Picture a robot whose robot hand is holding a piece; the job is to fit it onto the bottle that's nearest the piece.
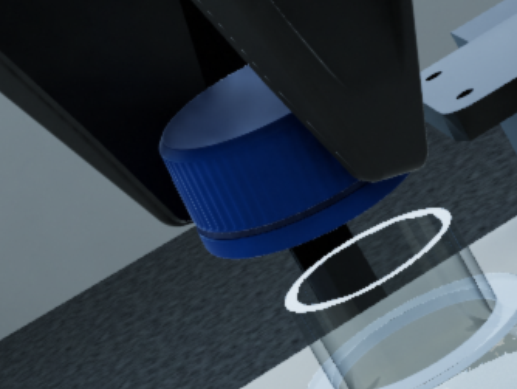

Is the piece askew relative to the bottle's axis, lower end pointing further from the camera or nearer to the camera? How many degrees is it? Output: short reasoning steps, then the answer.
If it were straight, the piece would be seen about 76° from end-on
It's seen about 71° from end-on
Its back end leans 76 - 71 = 5° nearer to the camera, so its lower end points further from the camera
So: 5° further
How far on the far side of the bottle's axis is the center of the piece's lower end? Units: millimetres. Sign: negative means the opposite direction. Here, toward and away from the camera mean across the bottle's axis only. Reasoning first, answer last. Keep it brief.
Lower end at (312, 195), bottle at (367, 259)
Gap along the axis ≈ 10.2 mm
Pushed straight on, it lands at (351, 262)
Its miss has a component of 4.9 px further from the camera
Scale that way ≈ 2.22 px/mm
Offset = 4.9 / 2.22 = 2.2 mm
So: 2.2
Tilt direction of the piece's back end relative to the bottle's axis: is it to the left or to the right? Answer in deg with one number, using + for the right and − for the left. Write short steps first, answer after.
Lower end at (312, 195)
10 mm back along its center line: (279, 127)
If it were straight, that would be at (274, 128)
The difference has a component of 4.7 px to the right
At about 8.01 px/mm, that's 4.7 / 8.01 = 0.6 mm
Its back end leans asin(0.6 / 10) = 3° that way, so its lower end points to the left
So: 3
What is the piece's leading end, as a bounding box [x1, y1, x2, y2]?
[205, 132, 422, 259]
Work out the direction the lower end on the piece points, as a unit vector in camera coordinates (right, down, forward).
[0.44, 0.84, 0.33]
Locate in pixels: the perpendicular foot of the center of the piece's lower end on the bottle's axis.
(328, 191)
